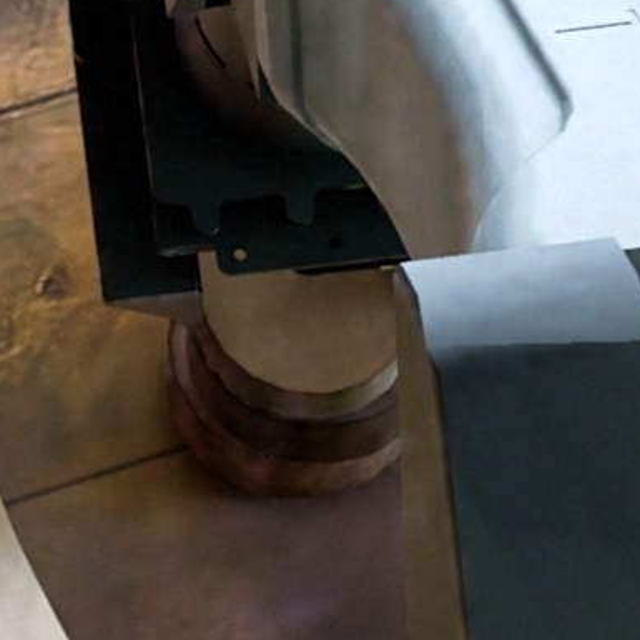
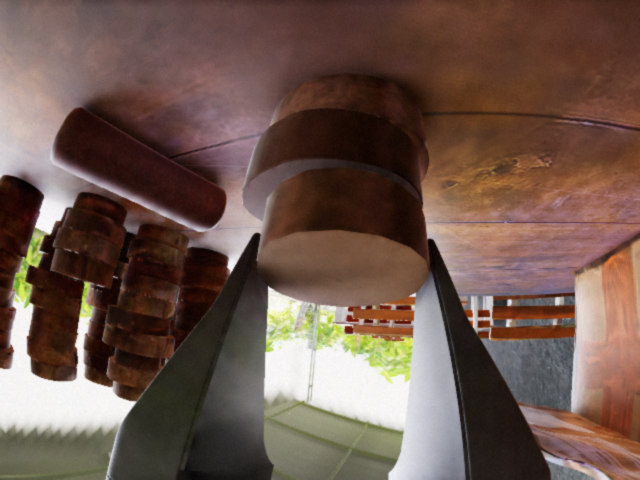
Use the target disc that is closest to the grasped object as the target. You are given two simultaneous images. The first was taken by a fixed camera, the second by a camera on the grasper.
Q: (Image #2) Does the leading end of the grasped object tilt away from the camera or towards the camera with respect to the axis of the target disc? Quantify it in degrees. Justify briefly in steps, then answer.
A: Leading end at [343, 226]
10 mm back along its center line: [342, 254]
If it were straight, that would be at [341, 256]
The difference has a component of 1.6 px towards the camera
At about 0.88 px/mm, that's 1.6 / 0.88 = 1.8 mm
Its back end leans asin(1.8 / 10) = 10° that way, so its leading end points away from the camera
Final answer: 10° away
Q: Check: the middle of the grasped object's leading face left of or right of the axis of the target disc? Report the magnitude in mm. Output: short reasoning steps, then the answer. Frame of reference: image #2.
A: Leading end at [343, 226], target disc at [334, 213]
Gap along the axis ≈ 7.1 mm
Pushed straight on, it lands at [345, 207]
Its miss has a component of 9.9 px right
Scale that way ≈ 2.91 px/mm
Offset = 9.9 / 2.91 = 3.4 mm
Final answer: 3.4 mm right
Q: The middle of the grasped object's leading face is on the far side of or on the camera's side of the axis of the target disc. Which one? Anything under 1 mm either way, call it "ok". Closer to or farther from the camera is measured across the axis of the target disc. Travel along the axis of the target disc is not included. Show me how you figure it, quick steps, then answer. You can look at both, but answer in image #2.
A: Image #2: leading end at [343, 226], target disc at [334, 213]
Image #1: leading end at [304, 308], target disc at [315, 302]
Let g be the gap along the axis, d the offset away from image #2's camera, and s the offset to the right in image #2
s ≈ 3.4 mm
In image #2 it looks 3.9 mm out along the axis: 0.91 g + 0.41 d - 0.01 s = 3.9
In image #1 it looks -1.7 mm out along the axis: 0.54 g + 0.83 d - 0.15 s = -1.7
Solving: g = 7.0 mm, d = -6.0 mm
Final answer: Camera's side
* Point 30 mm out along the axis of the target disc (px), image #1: [322, 232]
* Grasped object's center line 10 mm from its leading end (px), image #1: [306, 292]
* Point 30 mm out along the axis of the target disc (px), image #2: [326, 298]
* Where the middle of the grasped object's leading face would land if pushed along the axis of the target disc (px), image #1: [303, 324]
